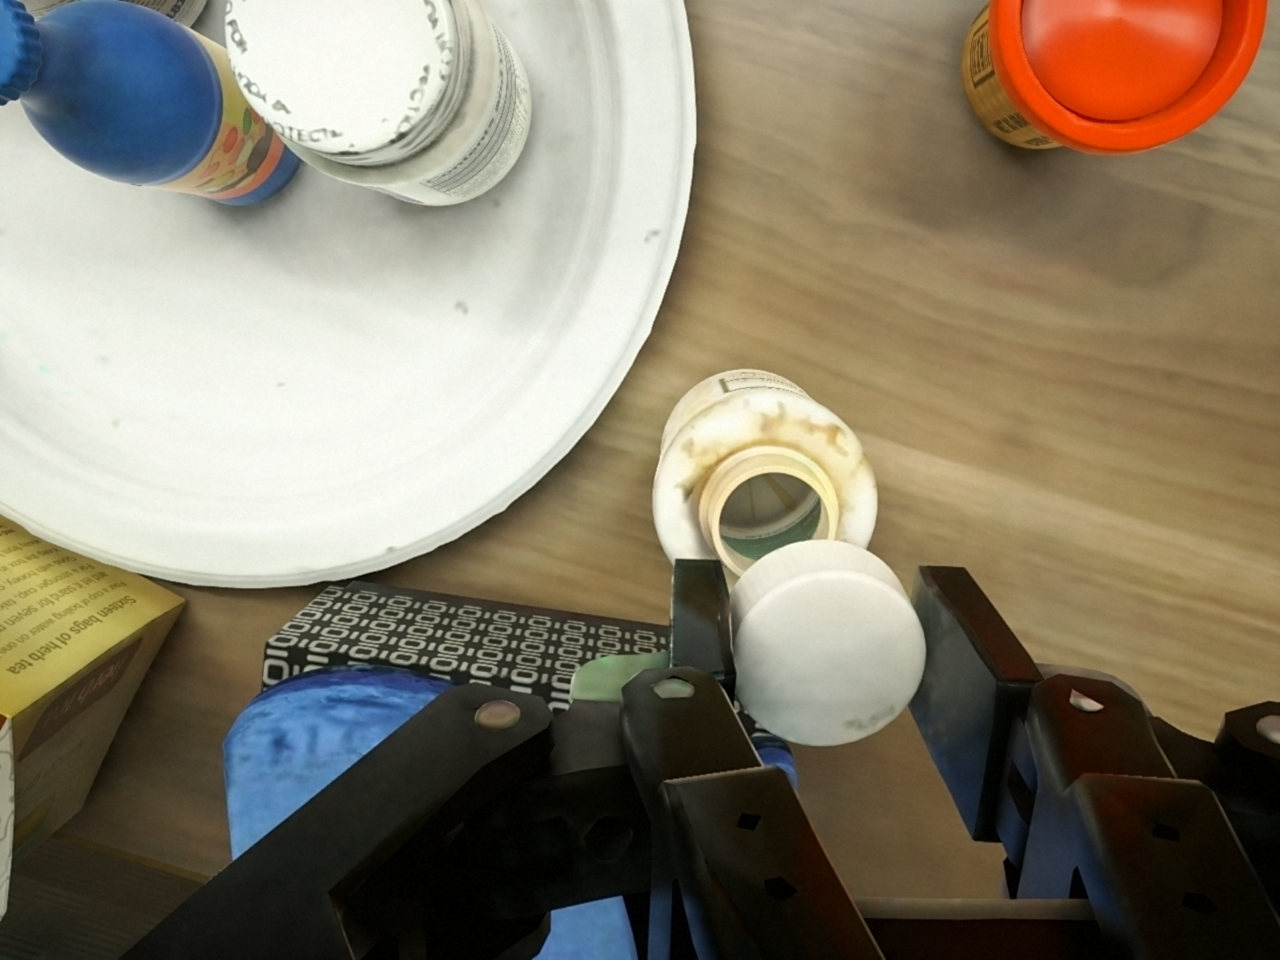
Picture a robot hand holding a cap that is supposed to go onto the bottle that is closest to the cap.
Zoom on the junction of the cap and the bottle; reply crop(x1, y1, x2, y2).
crop(590, 470, 990, 870)
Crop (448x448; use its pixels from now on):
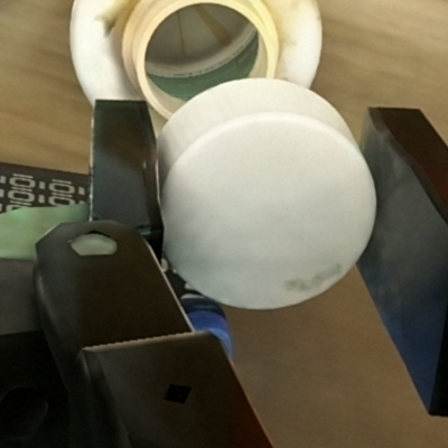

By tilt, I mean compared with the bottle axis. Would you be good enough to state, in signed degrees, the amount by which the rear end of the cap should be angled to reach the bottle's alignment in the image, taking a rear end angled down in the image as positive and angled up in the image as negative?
-9.1°

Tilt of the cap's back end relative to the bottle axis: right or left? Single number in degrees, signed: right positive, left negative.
+3.1

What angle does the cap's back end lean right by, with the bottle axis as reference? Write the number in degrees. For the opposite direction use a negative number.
+3.1

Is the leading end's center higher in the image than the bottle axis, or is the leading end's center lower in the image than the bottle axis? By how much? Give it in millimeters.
Lower, 8 mm

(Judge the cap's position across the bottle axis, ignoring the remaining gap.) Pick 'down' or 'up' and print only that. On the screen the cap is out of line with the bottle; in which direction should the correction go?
up

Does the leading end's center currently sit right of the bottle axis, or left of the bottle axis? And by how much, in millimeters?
Right, 3 mm

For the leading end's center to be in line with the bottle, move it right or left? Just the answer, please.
Left
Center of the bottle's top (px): (205, 63)
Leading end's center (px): (251, 175)
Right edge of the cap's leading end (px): (358, 174)
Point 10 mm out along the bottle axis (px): (211, 78)
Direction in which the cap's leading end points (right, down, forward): [-0.02, -0.32, 0.95]

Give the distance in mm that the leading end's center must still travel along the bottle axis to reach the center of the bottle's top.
Can't tell exactly when looking along the axis: roughly 29 to 50 mm. A look from the side would help.
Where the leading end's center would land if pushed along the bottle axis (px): (227, 112)
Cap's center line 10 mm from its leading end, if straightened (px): (261, 199)
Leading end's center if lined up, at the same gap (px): (226, 117)
